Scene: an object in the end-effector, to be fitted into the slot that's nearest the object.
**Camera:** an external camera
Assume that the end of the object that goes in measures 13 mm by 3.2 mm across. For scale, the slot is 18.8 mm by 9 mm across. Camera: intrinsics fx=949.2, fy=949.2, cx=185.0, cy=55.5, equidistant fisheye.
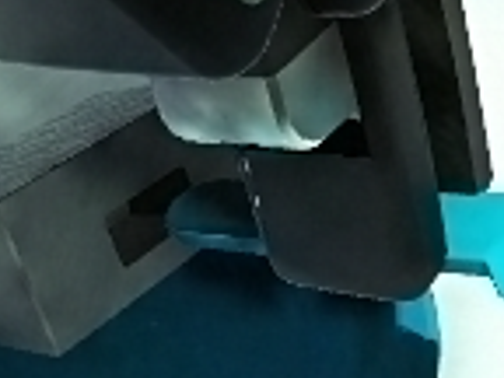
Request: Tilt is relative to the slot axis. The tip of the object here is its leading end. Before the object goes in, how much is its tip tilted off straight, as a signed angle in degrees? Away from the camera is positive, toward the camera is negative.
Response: -3°

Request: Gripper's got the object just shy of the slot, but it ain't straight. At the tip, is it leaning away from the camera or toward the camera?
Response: Toward

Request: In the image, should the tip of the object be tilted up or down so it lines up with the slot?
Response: down

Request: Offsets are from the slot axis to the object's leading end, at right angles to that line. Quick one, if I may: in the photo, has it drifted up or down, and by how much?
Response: Up, 1.1 mm

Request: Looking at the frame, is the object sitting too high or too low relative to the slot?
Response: Too high

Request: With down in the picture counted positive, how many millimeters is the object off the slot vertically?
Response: -1.1 mm

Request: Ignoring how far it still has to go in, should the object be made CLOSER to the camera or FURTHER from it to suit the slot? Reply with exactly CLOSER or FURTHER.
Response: CLOSER

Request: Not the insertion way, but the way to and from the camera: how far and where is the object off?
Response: 1.9 mm too far from the camera

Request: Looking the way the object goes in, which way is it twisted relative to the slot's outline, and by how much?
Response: Counterclockwise, 11°

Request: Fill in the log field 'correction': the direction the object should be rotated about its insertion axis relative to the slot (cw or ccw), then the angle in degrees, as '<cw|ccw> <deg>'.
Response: cw 11

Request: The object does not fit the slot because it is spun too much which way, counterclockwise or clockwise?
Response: counterclockwise
